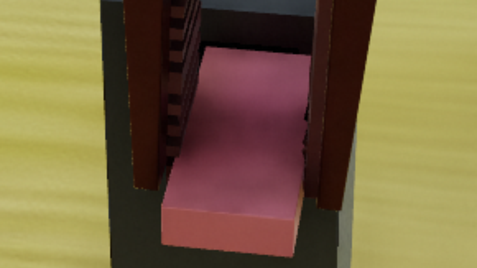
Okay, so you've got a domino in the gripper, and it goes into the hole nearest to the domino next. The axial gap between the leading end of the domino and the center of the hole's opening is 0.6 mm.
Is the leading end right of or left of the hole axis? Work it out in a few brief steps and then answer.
Leading end at (264, 69), hole at (227, 71)
Gap along the axis ≈ 0.6 mm
Pushed straight in, it lands at (264, 66)
Its miss has a component of 35.4 px right
Scale that way ≈ 5.89 px/mm
Offset = 35.4 / 5.89 = 6.0 mm
Answer: right
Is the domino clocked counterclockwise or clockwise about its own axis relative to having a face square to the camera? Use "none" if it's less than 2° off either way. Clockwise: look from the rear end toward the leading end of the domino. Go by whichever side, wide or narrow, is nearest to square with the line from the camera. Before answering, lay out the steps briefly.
Across its leading end, its midline runs from (205, 63) to (323, 74)
Square to the camera, that would run from (206, 55) to (322, 82)
So it's rolled about 9° counterclockwise
Answer: counterclockwise
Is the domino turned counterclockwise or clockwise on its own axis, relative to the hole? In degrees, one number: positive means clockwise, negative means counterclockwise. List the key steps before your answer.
Across its leading end, its midline runs from (205, 63) to (323, 74)
Matched to the hole, that would run from (205, 64) to (323, 73)
So it's rolled about 1° clockwise
Answer: +1
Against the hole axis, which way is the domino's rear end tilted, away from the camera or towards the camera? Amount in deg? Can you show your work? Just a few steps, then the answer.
Leading end at (264, 69)
30 mm back along its center line: (240, 173)
If it were straight, that would be at (240, 178)
The difference has a component of 5.1 px towards the camera
At about 4.99 px/mm, that's 5.1 / 4.99 = 1.0 mm
Its rear end leans asin(1.0 / 30) = 2° that way, so its leading end points away from the camera
Answer: 2° towards
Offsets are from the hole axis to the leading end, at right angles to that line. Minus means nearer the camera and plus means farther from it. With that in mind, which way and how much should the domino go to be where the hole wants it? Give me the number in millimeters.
+2.7 mm
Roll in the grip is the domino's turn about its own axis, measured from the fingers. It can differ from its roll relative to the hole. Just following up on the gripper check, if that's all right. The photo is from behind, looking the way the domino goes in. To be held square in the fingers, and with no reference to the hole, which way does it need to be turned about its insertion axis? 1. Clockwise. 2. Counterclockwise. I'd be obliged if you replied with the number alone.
1
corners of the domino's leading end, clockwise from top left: (205, 45), (324, 55), (322, 92), (205, 82)
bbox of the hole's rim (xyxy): [155, 36, 299, 105]
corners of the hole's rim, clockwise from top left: (155, 36), (299, 48), (298, 105), (156, 93)
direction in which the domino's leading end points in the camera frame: [0.13, -0.51, 0.85]
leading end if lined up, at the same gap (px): (226, 73)
